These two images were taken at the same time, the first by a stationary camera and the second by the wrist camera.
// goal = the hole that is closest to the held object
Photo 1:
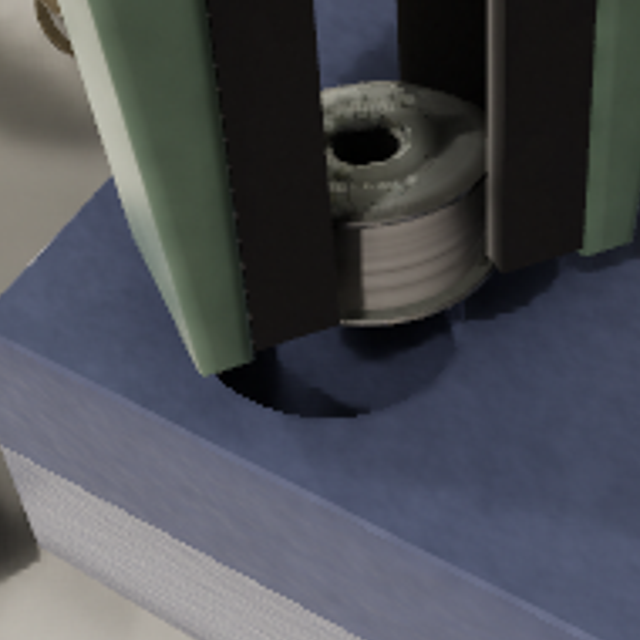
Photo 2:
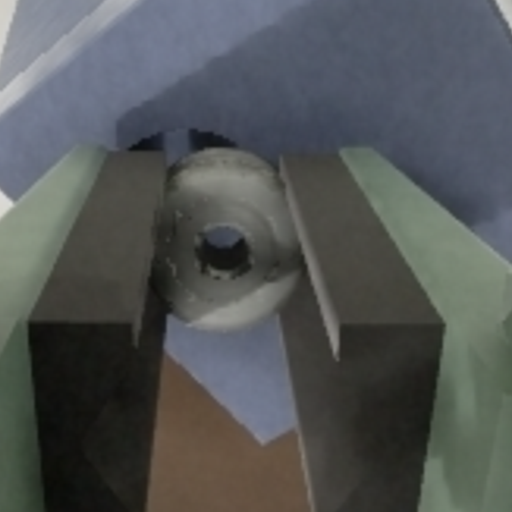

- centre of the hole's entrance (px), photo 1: [325, 305]
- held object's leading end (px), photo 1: [377, 255]
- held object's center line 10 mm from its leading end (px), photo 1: [367, 160]
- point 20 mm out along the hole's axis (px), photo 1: [329, 147]
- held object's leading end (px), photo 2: [222, 226]
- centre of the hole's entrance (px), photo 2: [186, 212]
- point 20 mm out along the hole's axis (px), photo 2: [186, 290]
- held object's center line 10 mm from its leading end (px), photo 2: [223, 246]
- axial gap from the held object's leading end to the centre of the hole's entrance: 4.5 mm
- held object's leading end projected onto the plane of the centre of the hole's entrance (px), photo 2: [221, 211]
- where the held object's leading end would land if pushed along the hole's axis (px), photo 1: [375, 288]
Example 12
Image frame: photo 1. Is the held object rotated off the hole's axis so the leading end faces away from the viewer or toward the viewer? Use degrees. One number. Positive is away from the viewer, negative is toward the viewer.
-12
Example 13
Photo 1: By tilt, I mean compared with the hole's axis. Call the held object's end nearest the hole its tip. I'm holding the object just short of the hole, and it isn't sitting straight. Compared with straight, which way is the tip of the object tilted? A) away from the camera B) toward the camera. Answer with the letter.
B
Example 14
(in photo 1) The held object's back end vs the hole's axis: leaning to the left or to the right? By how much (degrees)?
8° left
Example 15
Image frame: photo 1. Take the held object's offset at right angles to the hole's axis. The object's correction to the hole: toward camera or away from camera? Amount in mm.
Toward camera, 2.3 mm.
